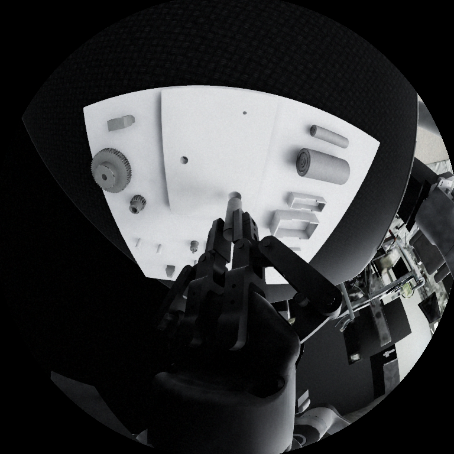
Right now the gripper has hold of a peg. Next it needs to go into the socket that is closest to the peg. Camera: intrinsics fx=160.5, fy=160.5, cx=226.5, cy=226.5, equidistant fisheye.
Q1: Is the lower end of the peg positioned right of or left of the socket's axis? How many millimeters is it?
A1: 0 mm

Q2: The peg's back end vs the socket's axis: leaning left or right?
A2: Left

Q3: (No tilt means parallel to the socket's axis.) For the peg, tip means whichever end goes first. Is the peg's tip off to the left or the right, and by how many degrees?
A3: The right, 6°

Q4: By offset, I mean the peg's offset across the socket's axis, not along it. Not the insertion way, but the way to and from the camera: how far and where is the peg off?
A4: 4 mm too close to the camera

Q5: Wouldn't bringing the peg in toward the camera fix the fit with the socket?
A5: No

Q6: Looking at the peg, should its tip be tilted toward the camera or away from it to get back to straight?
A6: toward

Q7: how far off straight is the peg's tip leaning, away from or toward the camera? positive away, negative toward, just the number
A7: +4°

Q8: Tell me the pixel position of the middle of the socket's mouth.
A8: (234, 197)

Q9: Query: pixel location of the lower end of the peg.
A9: (235, 203)

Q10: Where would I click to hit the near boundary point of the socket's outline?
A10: (233, 191)

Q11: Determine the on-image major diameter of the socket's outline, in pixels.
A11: 14 px

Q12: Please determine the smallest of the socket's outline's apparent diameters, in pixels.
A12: 12 px

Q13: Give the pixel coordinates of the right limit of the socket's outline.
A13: (241, 197)

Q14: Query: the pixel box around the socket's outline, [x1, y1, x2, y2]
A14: [227, 191, 241, 203]

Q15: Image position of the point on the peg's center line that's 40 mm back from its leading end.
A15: (232, 228)

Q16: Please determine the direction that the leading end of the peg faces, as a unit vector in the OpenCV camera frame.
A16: [0.10, -0.66, 0.75]

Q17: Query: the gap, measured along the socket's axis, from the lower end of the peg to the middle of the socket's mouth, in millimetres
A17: 17 mm

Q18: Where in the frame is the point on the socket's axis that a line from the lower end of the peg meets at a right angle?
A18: (235, 206)

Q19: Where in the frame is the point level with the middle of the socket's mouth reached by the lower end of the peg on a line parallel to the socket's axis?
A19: (234, 195)
